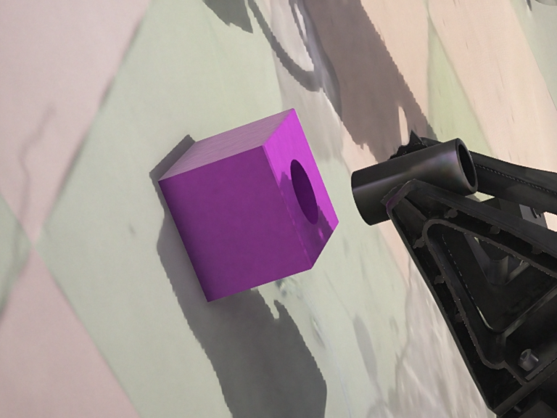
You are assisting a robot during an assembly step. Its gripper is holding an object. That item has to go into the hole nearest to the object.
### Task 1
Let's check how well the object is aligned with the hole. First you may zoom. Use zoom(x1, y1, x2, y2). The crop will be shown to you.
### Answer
zoom(260, 110, 550, 400)
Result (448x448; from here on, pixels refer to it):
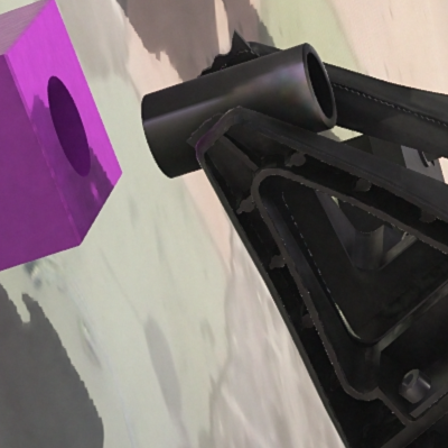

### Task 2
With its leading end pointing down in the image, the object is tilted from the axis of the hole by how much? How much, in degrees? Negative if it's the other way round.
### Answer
-1

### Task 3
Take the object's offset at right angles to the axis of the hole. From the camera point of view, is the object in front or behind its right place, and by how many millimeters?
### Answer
In front, 1.7 mm

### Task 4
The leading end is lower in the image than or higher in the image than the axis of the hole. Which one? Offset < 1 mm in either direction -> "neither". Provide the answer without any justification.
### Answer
Lower

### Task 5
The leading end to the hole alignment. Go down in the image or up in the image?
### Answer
Up

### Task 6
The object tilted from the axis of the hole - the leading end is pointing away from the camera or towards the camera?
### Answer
Away

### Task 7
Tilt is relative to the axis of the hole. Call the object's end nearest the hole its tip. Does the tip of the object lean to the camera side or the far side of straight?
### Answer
It leans to the far side, by 3°.
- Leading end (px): (158, 136)
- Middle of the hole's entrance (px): (69, 126)
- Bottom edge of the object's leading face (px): (171, 178)
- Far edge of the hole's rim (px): (82, 122)
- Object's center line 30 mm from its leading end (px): (294, 93)
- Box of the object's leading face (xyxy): [140, 94, 175, 178]
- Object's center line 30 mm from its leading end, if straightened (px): (295, 91)
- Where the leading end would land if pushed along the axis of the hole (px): (78, 162)
